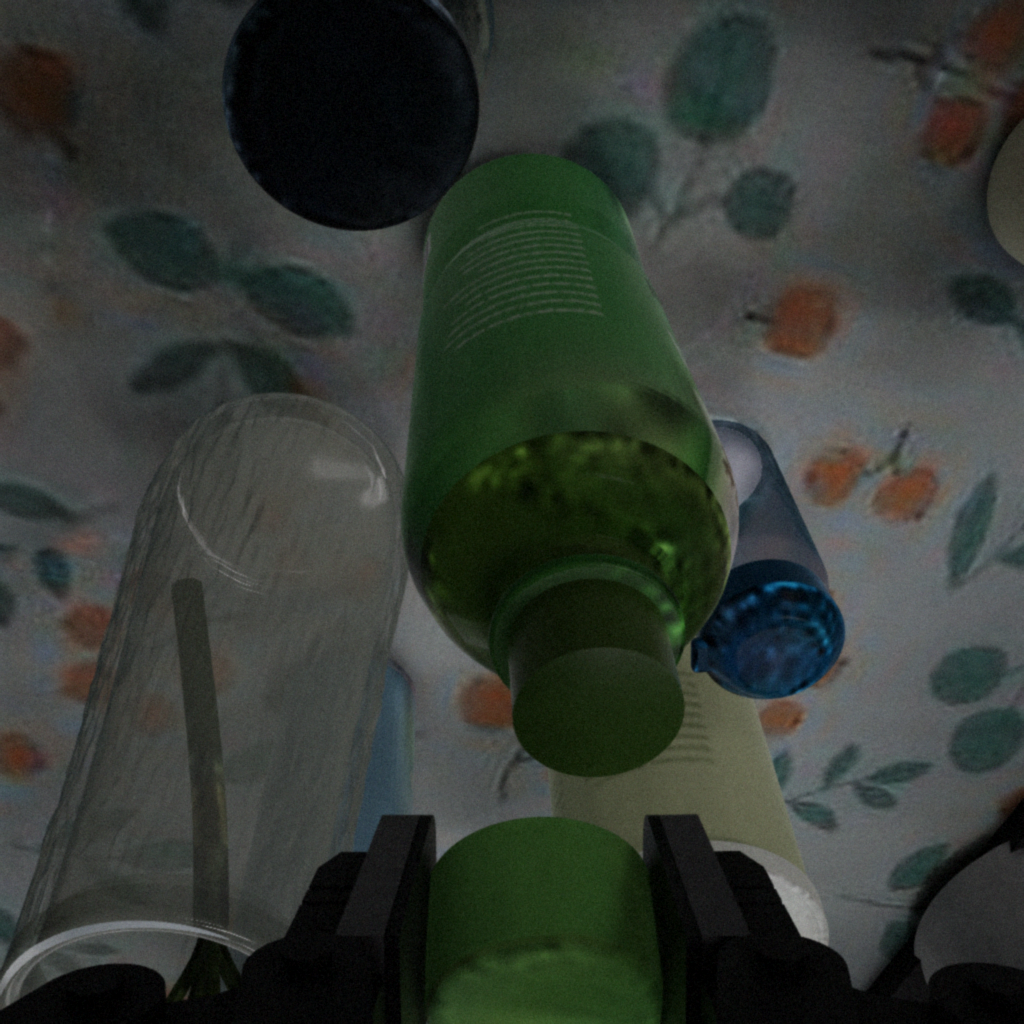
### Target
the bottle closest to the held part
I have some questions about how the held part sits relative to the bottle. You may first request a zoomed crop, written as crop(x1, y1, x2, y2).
crop(140, 424, 740, 1024)
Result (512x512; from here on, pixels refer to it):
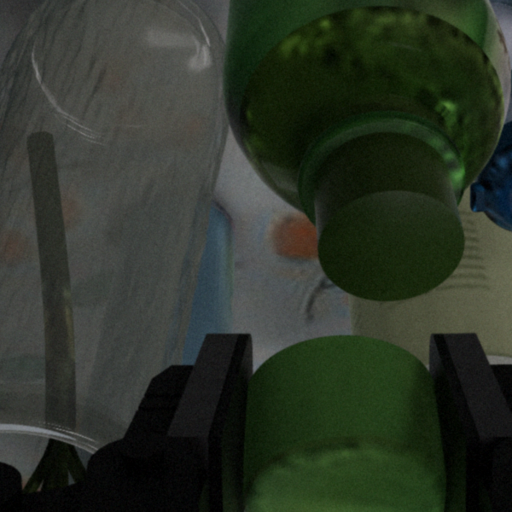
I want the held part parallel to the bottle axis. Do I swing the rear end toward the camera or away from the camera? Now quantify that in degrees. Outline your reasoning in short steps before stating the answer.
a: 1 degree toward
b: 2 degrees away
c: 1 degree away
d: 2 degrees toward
Leading end at [340, 398]
10 mm back along its center line: [343, 456]
If it were straight, that would be at [344, 454]
The difference has a component of 1.5 px away from the camera
At about 4.39 px/mm, that's 1.5 / 4.39 = 0.3 mm
Its rear end leans asin(0.3 / 10) = 2° that way, so its leading end points toward the camera
Answer: d
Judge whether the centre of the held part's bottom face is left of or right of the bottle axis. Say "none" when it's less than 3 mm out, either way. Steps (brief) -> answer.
Leading end at [340, 398], bottle at [391, 248]
Gap along the axis ≈ 29.0 mm
Pushed straight on, it lands at [330, 266]
Its miss has a component of 61.9 px left
Scale that way ≈ 5.63 px/mm
Offset = 61.9 / 5.63 = 11.0 mm
Answer: Left
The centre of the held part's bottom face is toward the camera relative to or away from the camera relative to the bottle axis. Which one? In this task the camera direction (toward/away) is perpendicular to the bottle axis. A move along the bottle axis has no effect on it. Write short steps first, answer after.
Leading end at [340, 398], bottle at [391, 248]
Gap along the axis ≈ 29.0 mm
Pushed straight on, it lands at [330, 266]
Its miss has a component of 11.3 px away from the camera
Scale that way ≈ 4.18 px/mm
Offset = 11.3 / 4.18 = 2.7 mm
Answer: Away
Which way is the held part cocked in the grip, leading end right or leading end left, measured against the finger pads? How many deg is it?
Left, 2 degrees
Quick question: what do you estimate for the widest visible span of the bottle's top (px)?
147 px
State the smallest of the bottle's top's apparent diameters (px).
109 px
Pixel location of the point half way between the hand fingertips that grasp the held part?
[342, 411]
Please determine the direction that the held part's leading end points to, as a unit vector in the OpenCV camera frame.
[-0.03, -0.56, 0.83]
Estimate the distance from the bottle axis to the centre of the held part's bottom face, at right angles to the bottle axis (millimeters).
11.3 mm
